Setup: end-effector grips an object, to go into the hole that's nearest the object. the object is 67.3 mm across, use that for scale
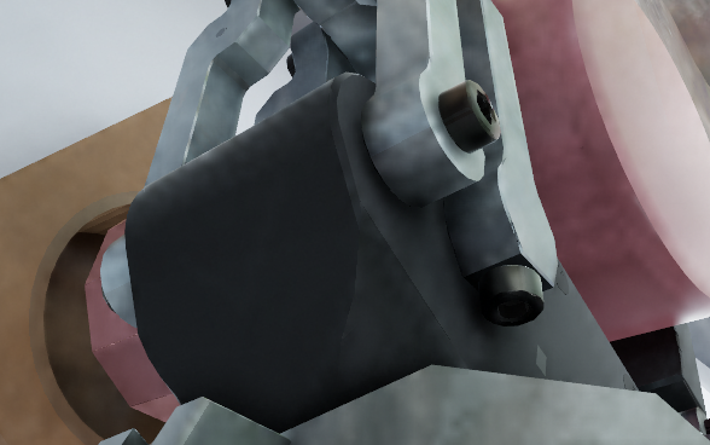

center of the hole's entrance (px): (164, 322)
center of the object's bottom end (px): (191, 309)
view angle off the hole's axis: 39°
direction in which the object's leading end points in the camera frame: [-0.79, 0.35, 0.51]
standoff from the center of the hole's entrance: 1.10 cm
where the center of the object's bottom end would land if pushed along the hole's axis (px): (164, 318)

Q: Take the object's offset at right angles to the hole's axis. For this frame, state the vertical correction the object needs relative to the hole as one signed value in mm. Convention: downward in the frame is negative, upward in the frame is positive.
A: -1.0 mm

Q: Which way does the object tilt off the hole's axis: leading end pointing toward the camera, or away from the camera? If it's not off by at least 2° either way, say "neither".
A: neither

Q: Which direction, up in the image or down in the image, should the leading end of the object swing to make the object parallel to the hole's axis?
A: up

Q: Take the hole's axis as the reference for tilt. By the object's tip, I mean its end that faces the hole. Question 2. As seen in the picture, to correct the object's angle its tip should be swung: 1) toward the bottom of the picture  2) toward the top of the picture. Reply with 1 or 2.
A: 2
